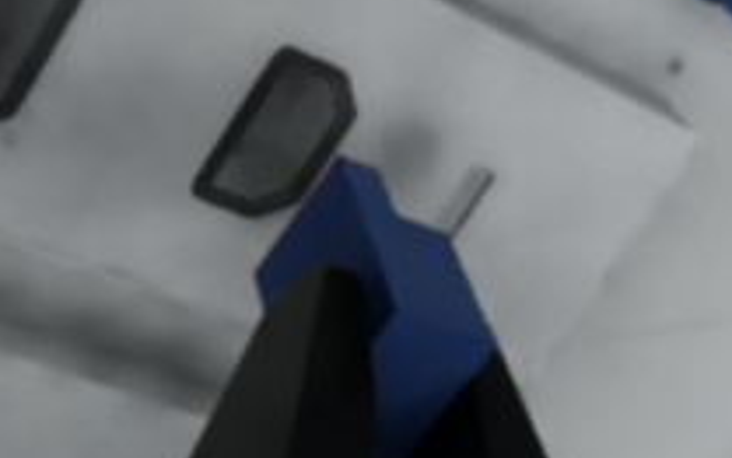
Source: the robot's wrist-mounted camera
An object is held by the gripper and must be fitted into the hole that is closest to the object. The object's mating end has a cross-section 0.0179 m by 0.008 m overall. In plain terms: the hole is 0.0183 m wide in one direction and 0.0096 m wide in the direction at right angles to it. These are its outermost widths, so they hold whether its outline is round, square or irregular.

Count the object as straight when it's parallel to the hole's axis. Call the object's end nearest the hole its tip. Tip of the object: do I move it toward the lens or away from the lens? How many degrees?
Away from the lens, 5°
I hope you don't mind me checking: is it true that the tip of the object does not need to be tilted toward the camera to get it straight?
Yes
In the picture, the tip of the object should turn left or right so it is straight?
left
